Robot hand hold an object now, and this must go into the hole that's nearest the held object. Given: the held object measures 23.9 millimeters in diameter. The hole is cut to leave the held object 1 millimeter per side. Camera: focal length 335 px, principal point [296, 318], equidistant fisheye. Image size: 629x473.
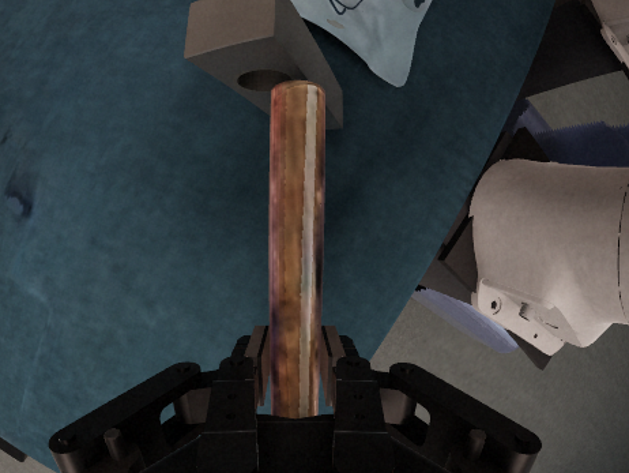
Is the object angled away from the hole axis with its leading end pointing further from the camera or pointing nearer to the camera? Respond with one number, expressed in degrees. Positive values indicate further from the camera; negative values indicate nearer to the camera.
0
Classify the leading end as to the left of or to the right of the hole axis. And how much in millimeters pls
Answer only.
15.3 mm right
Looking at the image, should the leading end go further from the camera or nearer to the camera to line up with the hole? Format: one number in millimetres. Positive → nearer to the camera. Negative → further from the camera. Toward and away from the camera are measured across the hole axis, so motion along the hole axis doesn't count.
-9.5
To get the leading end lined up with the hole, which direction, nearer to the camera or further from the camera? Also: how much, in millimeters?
9.5 mm further
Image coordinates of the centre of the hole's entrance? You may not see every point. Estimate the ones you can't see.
[264, 81]
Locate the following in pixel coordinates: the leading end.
[298, 89]
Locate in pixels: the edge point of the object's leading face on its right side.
[324, 90]
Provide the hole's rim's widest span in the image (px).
55
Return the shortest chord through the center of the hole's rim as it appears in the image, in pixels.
21
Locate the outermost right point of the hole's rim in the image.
[292, 81]
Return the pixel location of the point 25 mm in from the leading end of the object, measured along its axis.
[297, 139]
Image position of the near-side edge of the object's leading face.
[299, 78]
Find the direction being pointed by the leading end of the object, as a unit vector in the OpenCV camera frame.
[0.01, -0.96, -0.27]
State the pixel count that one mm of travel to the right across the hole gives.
2.1
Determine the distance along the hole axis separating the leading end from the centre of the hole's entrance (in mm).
8.4
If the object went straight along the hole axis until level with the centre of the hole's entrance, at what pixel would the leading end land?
[298, 73]
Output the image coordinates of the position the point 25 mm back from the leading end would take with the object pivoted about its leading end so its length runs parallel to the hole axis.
[297, 139]
